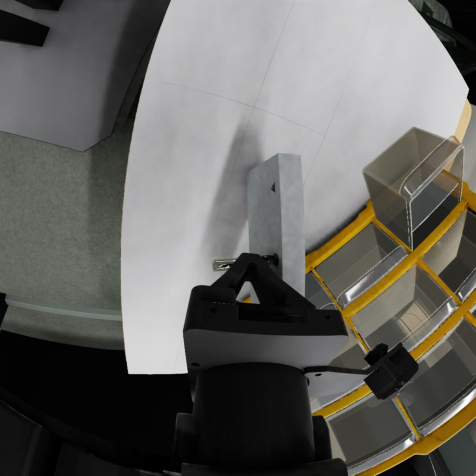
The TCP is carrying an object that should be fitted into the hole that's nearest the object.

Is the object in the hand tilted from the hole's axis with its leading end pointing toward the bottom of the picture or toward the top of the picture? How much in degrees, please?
0 deg
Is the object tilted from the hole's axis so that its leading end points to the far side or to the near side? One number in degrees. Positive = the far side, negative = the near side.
-1
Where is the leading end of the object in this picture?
[273, 260]
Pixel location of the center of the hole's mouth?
[275, 259]
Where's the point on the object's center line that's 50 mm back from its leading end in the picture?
[213, 265]
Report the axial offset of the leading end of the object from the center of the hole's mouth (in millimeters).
1 mm
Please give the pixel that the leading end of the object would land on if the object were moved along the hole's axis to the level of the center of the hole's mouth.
[274, 260]
